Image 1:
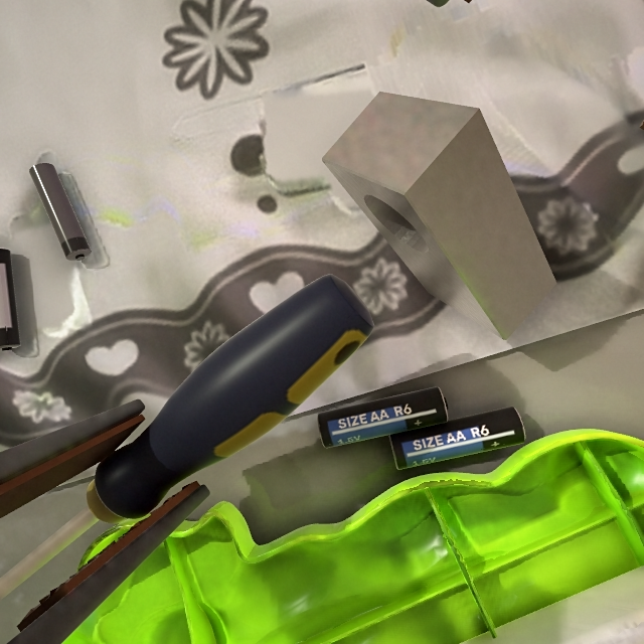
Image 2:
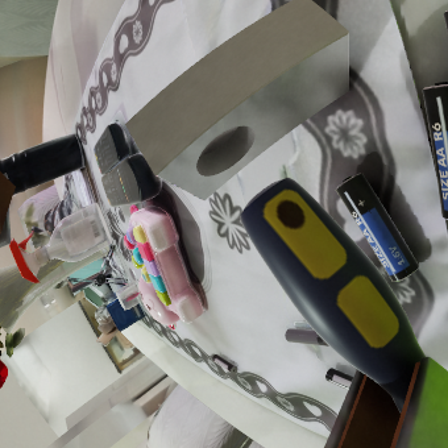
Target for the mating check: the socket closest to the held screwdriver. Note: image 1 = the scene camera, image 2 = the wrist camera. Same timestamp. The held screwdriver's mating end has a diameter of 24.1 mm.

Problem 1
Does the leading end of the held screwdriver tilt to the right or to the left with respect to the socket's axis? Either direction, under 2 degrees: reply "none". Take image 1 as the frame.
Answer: Right

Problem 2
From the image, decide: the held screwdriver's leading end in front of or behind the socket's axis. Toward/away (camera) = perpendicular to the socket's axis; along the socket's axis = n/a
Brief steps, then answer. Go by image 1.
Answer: Image 1: leading end at [356, 296], socket at [395, 224]
Image 2: leading end at [261, 193], socket at [226, 151]
Let g be the gap along the axis, d the offset away from image 1's camera, and s the offset to the right in image 1
s ≈ 5.5 mm
In image 1 it looks 22.4 mm out along the axis: 0.97 g + 0.22 d = 22.4
In image 2 it looks 0.9 mm across the axis (right is positive): 0.71 d + 0.7 s = 0.9
Solving: g = 24.0 mm, d = -4.2 mm
Final answer: In front

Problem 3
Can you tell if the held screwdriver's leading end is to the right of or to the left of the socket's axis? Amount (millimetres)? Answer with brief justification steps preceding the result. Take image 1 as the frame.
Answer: Leading end at [356, 296], socket at [395, 224]
Gap along the axis ≈ 23.9 mm
Pushed straight in, it lands at [411, 234]
Its miss has a component of 18.8 px to the right
Scale that way ≈ 3.43 px/mm
Offset = 18.8 / 3.43 = 5.5 mm
Final answer: Right, 5.5 mm

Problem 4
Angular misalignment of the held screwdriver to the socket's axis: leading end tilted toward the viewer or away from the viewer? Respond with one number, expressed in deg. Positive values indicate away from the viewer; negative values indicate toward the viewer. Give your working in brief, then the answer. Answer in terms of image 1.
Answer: If it were straight, the held screwdriver would be seen about 86° from end-on
It's seen about 96° from end-on
Its tail end leans 96 - 86 = 10° away from the viewer, so its leading end points toward the viewer
Final answer: -10
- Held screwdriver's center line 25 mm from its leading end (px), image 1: [292, 350]
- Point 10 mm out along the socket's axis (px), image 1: [373, 249]
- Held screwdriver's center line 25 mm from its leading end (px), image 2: [309, 254]
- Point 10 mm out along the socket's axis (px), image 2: [241, 171]
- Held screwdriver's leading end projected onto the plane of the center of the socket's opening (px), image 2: [222, 142]
